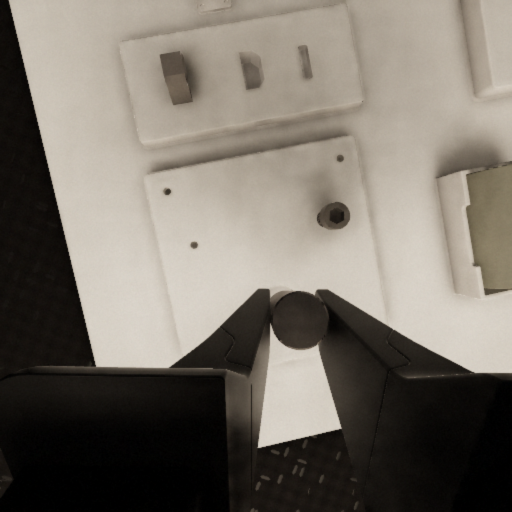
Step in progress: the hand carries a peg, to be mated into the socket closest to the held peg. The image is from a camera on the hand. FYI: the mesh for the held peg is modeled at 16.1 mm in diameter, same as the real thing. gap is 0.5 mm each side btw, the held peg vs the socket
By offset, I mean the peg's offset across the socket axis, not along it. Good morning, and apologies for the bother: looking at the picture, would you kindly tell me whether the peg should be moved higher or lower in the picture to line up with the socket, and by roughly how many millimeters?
Lower, by 2.2 mm
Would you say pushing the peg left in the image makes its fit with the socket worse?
Yes
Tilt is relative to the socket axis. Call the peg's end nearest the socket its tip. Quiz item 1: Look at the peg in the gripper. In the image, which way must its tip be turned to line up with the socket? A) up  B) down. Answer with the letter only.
A
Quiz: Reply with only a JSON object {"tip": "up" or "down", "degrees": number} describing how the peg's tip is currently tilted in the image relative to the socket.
{"tip": "down", "degrees": 9}
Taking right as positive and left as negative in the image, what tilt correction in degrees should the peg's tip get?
-4°
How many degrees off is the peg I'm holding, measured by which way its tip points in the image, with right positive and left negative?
4°
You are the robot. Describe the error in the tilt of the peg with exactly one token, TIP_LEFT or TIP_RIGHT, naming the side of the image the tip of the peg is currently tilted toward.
TIP_RIGHT
